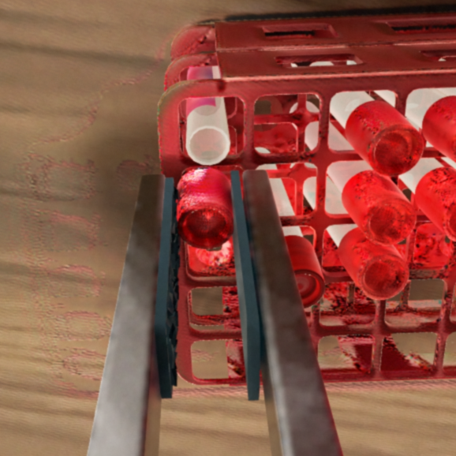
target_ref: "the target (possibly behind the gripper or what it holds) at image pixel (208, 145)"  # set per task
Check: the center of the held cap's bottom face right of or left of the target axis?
Left
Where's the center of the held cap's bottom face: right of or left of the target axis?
Left
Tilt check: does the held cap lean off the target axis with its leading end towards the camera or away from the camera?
Towards
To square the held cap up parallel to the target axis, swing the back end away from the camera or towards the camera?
Towards
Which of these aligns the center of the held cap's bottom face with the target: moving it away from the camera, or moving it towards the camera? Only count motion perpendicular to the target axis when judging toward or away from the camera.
Towards
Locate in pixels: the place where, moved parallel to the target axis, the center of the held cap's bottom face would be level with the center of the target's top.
(204, 187)
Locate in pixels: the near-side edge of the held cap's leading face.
(203, 166)
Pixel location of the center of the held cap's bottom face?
(204, 190)
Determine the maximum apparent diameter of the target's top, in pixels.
45
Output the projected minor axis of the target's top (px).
41
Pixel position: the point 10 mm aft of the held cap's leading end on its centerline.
(205, 212)
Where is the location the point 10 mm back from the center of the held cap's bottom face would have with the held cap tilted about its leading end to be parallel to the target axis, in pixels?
(205, 209)
